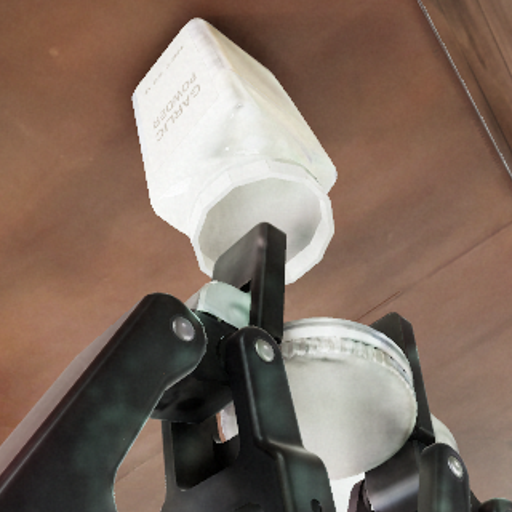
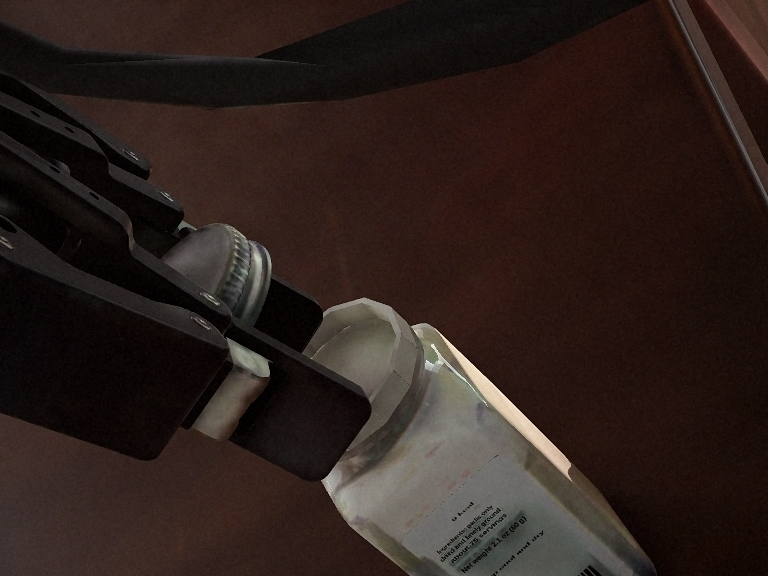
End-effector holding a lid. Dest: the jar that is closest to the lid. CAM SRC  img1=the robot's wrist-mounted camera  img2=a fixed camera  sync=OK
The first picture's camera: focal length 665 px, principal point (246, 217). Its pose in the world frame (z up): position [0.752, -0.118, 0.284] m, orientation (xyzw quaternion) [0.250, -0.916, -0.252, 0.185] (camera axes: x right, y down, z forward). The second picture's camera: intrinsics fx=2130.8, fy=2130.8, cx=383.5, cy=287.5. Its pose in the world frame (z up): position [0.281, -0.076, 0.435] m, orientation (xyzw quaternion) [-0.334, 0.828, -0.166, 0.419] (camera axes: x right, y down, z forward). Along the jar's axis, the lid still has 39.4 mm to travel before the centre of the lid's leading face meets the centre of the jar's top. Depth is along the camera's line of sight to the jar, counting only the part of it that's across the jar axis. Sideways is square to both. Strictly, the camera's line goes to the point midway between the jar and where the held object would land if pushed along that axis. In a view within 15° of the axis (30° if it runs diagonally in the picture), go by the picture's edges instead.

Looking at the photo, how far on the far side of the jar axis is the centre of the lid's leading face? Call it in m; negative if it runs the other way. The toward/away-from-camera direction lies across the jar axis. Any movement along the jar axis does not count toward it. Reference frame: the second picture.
-0.010

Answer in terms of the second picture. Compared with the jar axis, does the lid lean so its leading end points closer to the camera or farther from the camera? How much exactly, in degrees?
11 degrees closer

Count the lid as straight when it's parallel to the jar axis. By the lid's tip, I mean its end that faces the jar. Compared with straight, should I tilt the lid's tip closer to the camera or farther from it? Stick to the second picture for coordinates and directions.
Farther from the camera.
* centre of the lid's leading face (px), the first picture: (314, 389)
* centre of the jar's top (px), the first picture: (264, 235)
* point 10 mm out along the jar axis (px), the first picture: (274, 258)
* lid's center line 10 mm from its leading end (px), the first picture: (318, 424)
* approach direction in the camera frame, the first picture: [-0.21, -0.56, 0.80]
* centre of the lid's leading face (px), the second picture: (201, 332)
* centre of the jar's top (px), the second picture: (331, 368)
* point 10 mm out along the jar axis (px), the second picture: (304, 344)
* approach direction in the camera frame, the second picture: [0.58, 0.56, 0.59]
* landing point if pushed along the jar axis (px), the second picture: (314, 429)
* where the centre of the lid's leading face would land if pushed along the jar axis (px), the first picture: (272, 280)

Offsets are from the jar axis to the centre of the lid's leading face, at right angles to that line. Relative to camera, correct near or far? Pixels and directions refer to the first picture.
Near

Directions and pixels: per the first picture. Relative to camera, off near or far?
Far

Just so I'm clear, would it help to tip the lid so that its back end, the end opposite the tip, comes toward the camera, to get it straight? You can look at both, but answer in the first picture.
No

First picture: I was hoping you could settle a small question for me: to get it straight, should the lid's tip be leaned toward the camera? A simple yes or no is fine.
Yes
